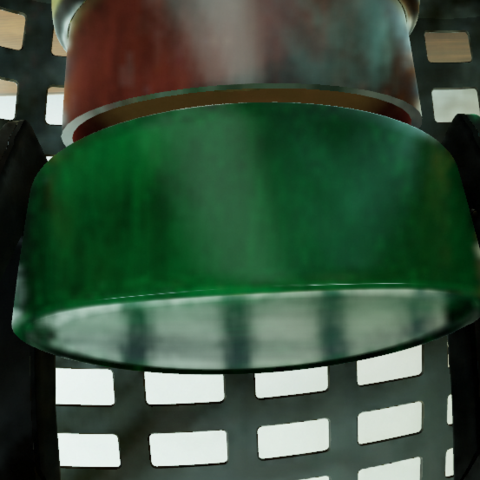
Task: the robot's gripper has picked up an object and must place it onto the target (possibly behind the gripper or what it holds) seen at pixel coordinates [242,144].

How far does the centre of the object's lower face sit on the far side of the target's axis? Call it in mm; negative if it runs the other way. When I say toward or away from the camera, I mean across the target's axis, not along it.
-2.4

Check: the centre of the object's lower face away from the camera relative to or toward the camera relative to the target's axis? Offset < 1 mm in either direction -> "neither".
toward

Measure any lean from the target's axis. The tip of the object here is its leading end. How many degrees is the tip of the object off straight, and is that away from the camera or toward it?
17°, away from the camera

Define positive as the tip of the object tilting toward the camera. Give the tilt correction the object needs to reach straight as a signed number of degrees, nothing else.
17
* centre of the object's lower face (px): x=246, y=222
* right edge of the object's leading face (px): x=449, y=205
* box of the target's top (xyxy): [60, 82, 422, 177]
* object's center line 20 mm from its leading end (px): x=253, y=349
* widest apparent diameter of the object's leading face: 429 px
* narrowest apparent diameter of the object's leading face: 178 px
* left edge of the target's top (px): x=69, y=150
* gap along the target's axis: 13.2 mm
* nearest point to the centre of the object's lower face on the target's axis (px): x=246, y=224
